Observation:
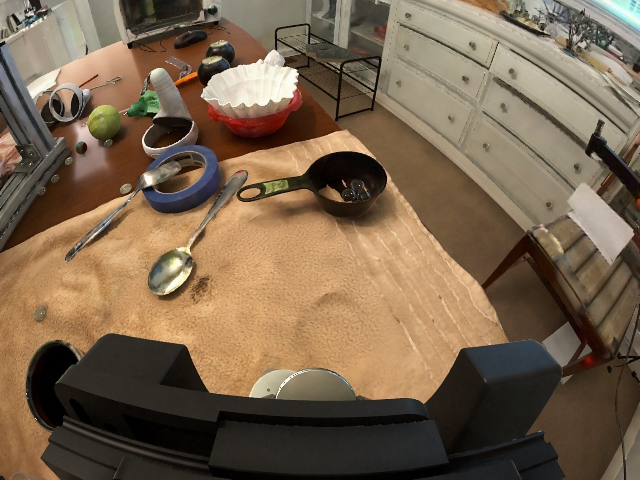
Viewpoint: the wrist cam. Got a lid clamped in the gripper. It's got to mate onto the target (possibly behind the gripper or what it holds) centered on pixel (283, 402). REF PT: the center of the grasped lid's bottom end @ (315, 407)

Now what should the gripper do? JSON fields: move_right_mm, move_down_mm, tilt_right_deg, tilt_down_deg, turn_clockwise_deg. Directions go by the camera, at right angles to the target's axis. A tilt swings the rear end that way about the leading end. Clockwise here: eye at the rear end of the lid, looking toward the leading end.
{"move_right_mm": -17.1, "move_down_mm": -2.4, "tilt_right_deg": 0, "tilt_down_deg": -10, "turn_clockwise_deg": 0}

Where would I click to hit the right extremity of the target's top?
(319, 403)

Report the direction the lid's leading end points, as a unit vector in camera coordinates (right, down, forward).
[-0.02, 0.42, 0.91]

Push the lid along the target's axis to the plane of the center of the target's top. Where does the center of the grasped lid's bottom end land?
(315, 408)

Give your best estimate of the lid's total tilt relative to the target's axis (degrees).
10
